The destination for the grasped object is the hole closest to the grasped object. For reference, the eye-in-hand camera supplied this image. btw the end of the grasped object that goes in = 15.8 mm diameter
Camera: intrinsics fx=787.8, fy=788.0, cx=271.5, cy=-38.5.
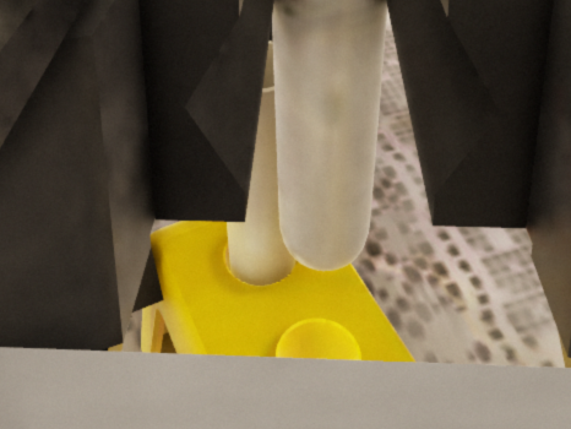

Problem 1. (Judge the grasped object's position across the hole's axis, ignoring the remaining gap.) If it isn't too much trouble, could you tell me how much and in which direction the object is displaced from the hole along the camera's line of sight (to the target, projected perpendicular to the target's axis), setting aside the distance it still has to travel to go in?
2 mm away from the camera
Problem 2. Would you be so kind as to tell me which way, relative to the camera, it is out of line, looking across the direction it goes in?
Away from the camera
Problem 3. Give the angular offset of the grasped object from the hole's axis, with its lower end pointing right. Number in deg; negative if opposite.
+1
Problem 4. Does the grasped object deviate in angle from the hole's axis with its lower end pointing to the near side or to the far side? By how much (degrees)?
Far side, 1 degree
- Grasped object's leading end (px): [323, 244]
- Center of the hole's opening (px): [318, 357]
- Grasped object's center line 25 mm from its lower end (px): [326, 144]
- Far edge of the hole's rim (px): [320, 320]
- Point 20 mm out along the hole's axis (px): [321, 292]
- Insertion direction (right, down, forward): [0.01, 0.85, 0.52]
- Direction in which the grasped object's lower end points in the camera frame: [0.02, 0.84, 0.54]
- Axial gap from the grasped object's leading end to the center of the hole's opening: 31 mm
